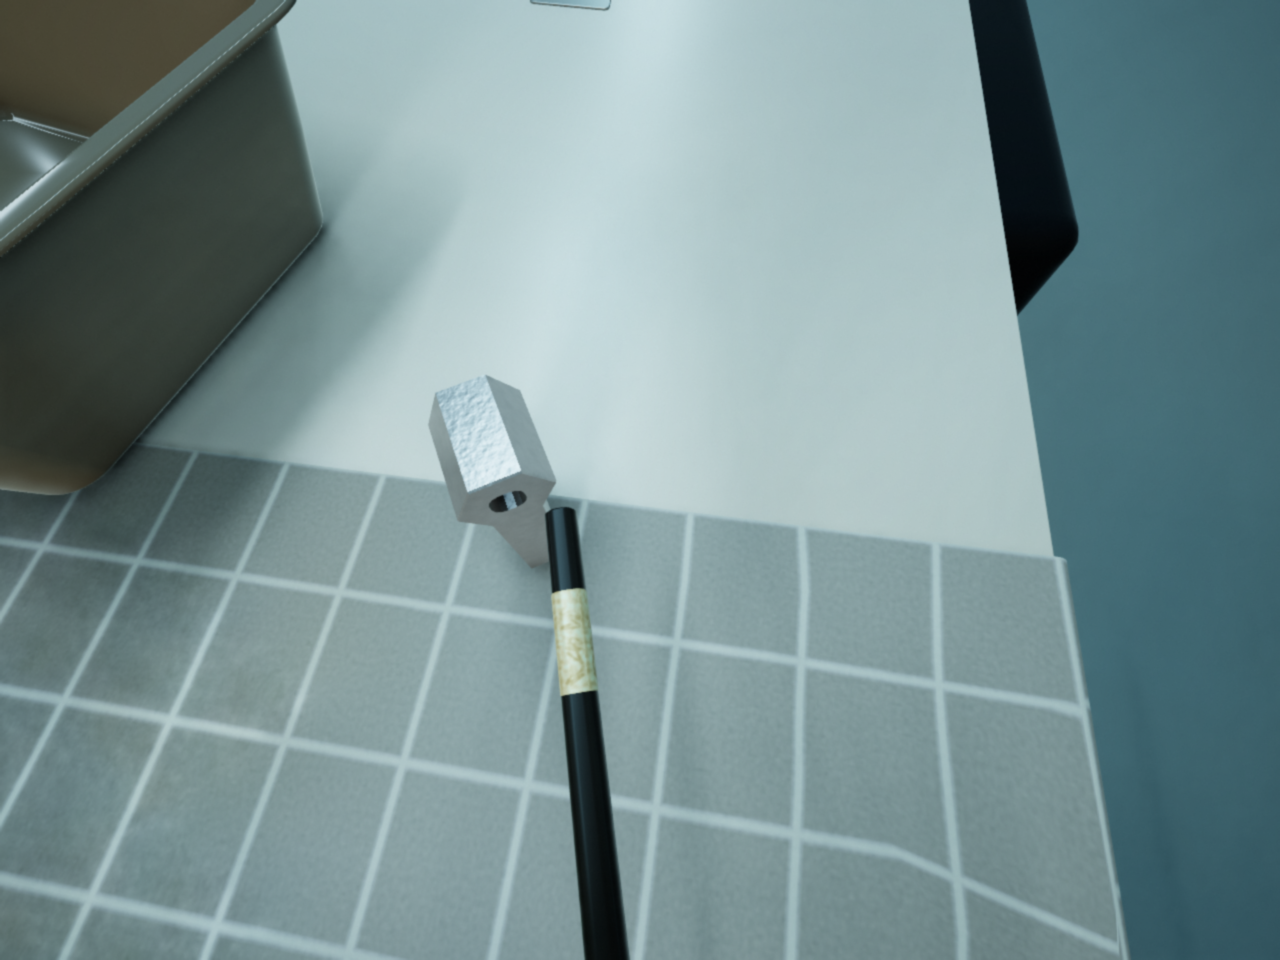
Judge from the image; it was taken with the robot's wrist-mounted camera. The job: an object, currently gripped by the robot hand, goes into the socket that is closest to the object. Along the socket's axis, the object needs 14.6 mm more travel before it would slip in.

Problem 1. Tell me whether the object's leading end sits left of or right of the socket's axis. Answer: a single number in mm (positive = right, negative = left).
+11.0

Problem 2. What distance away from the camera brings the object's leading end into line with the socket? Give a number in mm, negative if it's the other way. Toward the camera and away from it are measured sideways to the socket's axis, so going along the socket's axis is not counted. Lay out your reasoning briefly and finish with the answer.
Leading end at (560, 511), socket at (508, 501)
Gap along the axis ≈ 14.6 mm
Pushed straight in, it lands at (540, 460)
Its miss has a component of 28.5 px toward the camera
Scale that way ≈ 1.86 px/mm
Offset = 28.5 / 1.86 = 15.3 mm
Answer: +15.3

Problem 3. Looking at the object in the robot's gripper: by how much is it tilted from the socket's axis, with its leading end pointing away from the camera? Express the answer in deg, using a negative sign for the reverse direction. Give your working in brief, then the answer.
If it were straight, the object would be seen about 67° from end-on
It's seen about 69° from end-on
Its back end leans 69 - 67 = 2° away from the camera, so its leading end points toward the camera
Answer: -2

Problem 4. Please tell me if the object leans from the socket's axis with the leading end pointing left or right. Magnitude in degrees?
right, 14°

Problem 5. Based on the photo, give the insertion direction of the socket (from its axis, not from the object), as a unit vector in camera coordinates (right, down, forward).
[-0.39, -0.83, 0.39]

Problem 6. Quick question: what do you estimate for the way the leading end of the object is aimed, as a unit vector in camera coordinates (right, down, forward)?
[-0.15, -0.91, 0.39]

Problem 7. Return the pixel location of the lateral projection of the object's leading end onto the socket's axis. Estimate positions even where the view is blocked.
(525, 551)

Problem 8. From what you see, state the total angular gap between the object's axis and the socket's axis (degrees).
15°
